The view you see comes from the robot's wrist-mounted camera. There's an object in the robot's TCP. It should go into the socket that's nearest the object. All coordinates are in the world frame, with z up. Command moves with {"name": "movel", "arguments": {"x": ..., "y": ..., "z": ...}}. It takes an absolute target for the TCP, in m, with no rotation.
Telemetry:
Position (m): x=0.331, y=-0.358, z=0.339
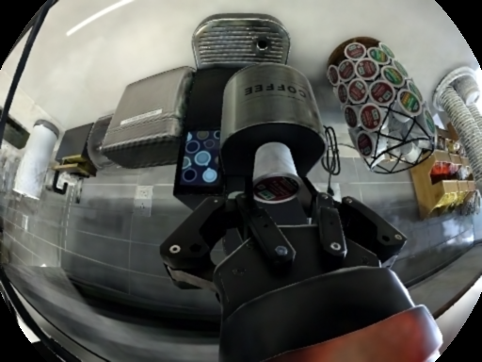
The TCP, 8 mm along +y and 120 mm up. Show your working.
Now at x=0.331, y=-0.358, z=0.339
Move by x=0.000, y=0.008, z=0.120
x: 0.331 + 0.000 = 0.331
y: -0.358 + 0.008 = -0.350
z: 0.339 + 0.120 = 0.459
Answer: {"name": "movel", "arguments": {"x": 0.331, "y": -0.350, "z": 0.459}}
